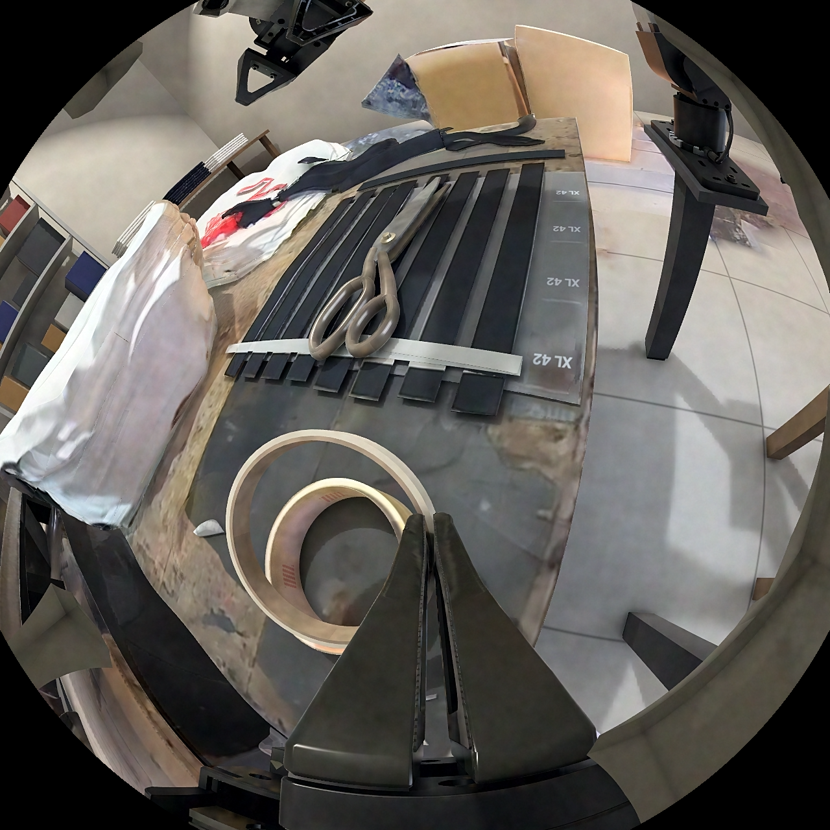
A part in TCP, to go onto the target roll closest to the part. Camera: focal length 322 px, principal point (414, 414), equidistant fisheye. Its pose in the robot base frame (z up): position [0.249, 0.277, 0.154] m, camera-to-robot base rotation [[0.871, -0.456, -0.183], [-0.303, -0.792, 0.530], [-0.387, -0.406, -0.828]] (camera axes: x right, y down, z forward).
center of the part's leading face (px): (330, 540)
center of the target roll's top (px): (325, 565)
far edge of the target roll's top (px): (264, 556)
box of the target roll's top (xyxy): [264, 477, 412, 653]
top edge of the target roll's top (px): (332, 477)
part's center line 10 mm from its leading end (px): (319, 548)
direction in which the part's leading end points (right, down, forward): [0.14, 0.08, 0.99]
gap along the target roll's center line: 25.3 mm
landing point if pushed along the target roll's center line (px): (363, 545)
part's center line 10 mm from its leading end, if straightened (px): (313, 538)
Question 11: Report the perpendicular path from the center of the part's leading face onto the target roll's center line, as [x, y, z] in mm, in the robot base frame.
[-23.6, -3.4, 0.0]
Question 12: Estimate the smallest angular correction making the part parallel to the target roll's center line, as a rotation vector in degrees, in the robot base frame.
[-24, -6, 0]
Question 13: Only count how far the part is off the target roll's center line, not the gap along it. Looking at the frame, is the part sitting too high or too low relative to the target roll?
Too high
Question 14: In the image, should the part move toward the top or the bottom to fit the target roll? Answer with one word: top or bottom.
bottom
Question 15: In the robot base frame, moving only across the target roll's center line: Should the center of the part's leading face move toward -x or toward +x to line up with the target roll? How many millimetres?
-x, 23.6 mm
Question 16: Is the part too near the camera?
Yes
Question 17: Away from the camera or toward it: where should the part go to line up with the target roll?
Away from it
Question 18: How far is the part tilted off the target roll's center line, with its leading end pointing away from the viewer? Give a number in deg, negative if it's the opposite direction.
+14
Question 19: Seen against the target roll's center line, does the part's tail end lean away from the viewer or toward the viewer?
toward
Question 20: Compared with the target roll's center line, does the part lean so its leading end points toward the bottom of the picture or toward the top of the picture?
up
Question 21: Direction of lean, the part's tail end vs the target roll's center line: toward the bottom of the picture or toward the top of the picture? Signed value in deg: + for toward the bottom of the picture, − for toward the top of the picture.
+21
